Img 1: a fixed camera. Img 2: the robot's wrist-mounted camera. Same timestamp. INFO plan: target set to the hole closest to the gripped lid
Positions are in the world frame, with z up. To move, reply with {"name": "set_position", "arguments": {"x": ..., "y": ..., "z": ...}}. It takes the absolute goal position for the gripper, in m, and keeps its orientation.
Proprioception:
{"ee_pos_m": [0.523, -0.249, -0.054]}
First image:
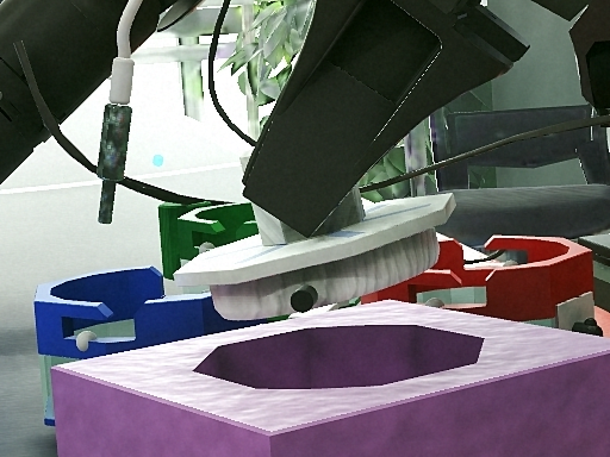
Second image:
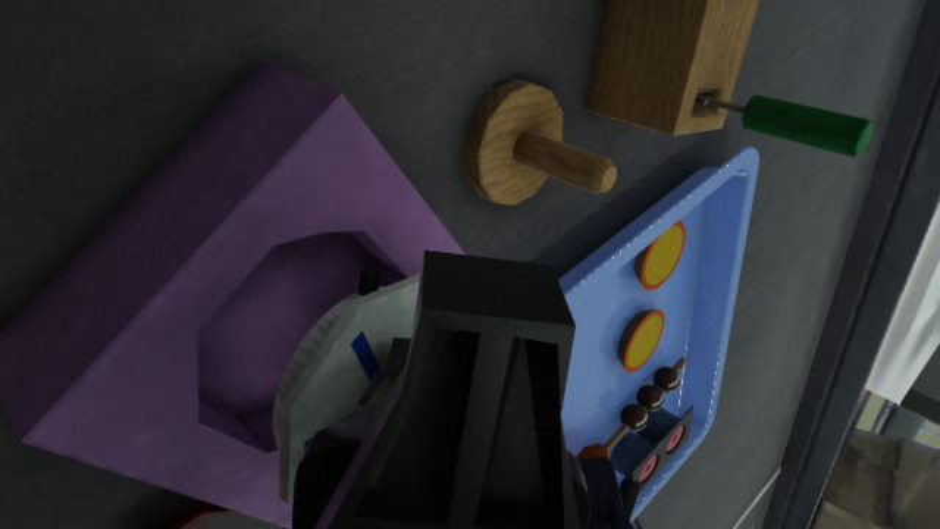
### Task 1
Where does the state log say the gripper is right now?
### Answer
[0.523, -0.249, -0.054]
